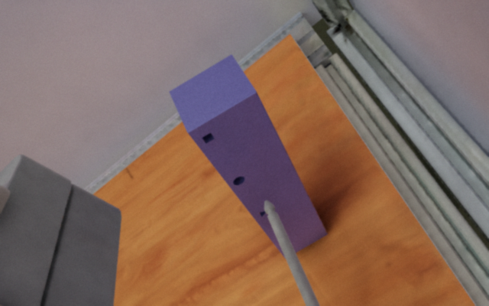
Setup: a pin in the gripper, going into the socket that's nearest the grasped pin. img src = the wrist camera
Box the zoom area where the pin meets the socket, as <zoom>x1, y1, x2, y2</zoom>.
<zoom>210, 140, 310, 240</zoom>
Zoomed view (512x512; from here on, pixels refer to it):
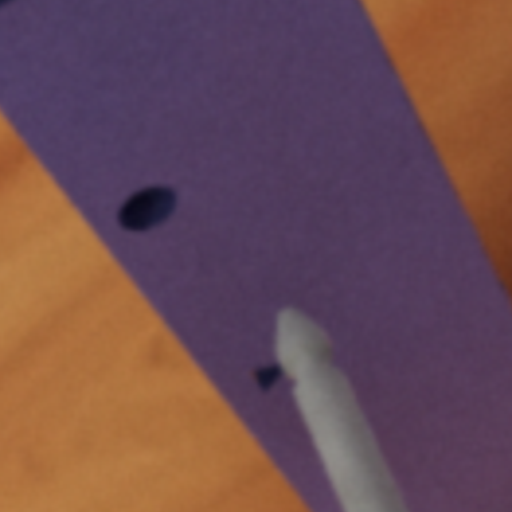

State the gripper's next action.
Tilt the pin's rear end 3° to the right and 8° further from the camera, pivoting on its leading end. Shift the pin 8.7 mm to the left and 4.6 mm nearer to the camera. Then push it straight in.
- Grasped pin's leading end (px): (287, 313)
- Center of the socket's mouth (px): (148, 208)
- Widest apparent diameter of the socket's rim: 64 px
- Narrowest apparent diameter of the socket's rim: 38 px
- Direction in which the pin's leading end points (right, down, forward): [-0.27, -0.61, 0.74]
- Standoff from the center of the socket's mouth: 19.1 mm
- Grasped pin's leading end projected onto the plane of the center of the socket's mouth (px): (223, 195)
